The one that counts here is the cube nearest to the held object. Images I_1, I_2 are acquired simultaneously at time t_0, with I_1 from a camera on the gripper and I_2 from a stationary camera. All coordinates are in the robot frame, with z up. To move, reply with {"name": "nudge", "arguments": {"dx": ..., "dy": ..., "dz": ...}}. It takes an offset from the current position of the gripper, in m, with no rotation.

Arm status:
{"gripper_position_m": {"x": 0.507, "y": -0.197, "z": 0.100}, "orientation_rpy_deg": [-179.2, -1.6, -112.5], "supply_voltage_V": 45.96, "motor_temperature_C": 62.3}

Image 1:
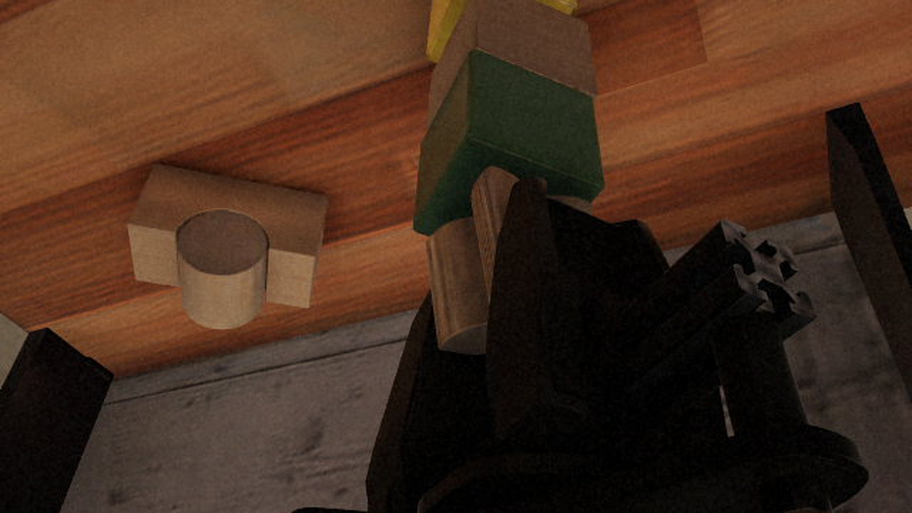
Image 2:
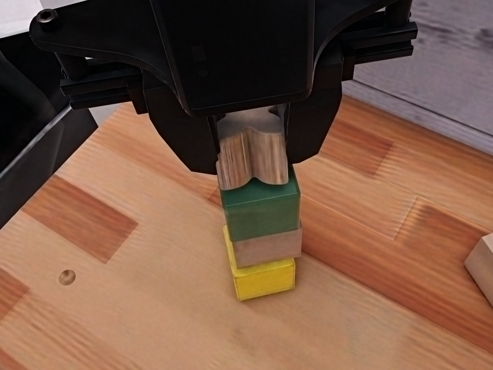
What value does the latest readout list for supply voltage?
45.96 V
